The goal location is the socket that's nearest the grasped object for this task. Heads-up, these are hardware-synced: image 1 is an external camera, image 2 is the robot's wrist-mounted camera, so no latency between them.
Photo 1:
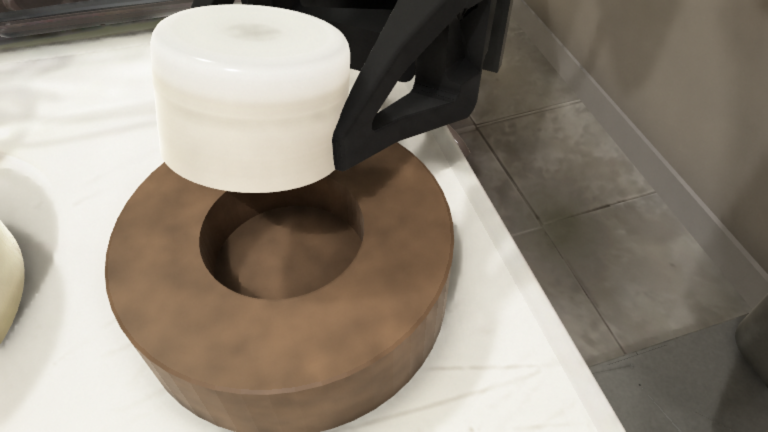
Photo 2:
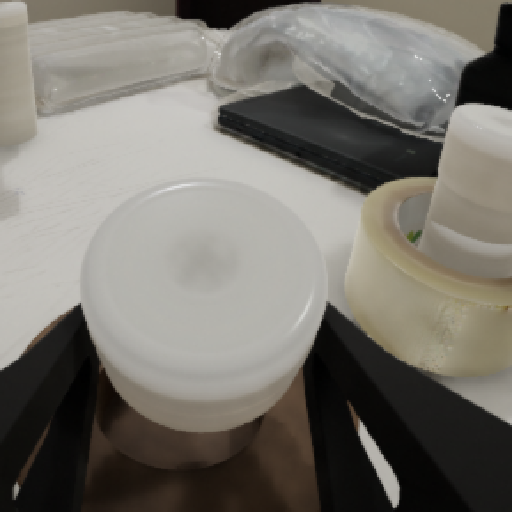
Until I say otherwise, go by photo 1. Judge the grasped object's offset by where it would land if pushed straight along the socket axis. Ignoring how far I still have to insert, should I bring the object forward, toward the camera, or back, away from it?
I should bring it forward.
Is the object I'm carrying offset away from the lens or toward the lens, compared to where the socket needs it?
It's offset away from the lens.
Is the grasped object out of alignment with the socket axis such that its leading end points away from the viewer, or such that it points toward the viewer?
toward
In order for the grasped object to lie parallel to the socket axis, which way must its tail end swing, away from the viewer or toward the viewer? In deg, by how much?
14 deg toward
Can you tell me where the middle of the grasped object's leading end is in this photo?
(254, 144)
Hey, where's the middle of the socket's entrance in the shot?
(282, 228)
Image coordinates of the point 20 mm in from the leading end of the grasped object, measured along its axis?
(254, 81)
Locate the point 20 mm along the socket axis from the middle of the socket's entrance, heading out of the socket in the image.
(273, 188)
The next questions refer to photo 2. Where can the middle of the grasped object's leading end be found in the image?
(201, 334)
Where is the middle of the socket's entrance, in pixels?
(179, 394)
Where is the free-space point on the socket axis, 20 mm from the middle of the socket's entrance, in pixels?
(178, 355)
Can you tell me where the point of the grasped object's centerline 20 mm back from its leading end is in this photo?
(203, 297)
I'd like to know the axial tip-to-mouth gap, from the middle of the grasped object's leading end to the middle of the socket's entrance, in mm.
33.3
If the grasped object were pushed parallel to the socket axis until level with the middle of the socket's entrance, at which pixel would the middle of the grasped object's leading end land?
(199, 404)
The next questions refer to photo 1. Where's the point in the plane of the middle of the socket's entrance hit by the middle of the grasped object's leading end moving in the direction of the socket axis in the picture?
(272, 215)
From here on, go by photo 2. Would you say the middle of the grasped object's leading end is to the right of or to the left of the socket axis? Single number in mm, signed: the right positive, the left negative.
6.2
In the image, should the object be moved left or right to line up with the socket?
Left
